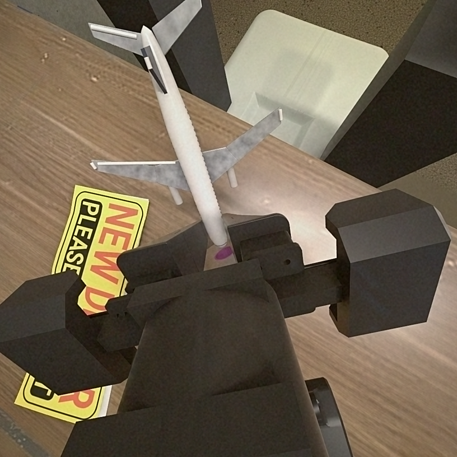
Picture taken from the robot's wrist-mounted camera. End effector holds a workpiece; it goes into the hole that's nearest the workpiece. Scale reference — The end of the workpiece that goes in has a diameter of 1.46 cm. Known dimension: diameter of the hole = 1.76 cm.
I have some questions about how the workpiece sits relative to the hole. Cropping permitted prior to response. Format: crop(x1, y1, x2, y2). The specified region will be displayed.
crop(160, 190, 260, 290)
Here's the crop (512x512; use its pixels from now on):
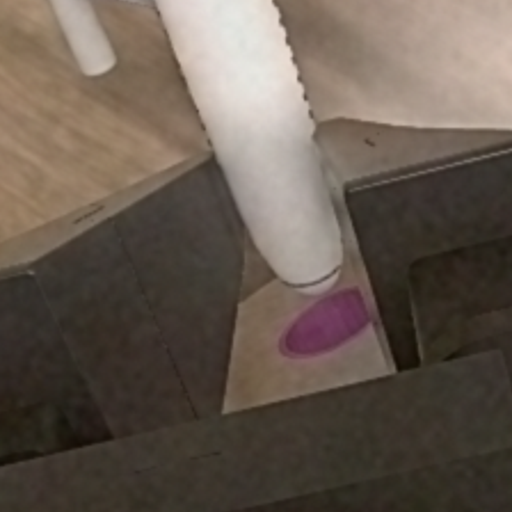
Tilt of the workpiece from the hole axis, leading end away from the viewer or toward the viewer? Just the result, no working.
Away
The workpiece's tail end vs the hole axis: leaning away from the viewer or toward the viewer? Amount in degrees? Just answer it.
17 degrees toward
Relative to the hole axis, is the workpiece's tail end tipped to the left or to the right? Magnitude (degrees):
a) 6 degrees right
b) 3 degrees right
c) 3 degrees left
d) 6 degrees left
a
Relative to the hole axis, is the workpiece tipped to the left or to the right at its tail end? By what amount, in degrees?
6 degrees right
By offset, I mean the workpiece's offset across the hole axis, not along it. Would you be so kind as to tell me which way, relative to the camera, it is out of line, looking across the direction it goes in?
Away from the camera
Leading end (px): [319, 289]
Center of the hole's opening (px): [332, 320]
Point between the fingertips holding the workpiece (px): [285, 154]
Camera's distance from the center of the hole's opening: 18.6 cm
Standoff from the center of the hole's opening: 4.1 mm
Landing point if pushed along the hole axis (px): [330, 309]
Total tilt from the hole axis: 18 degrees
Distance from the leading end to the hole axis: 4.5 mm
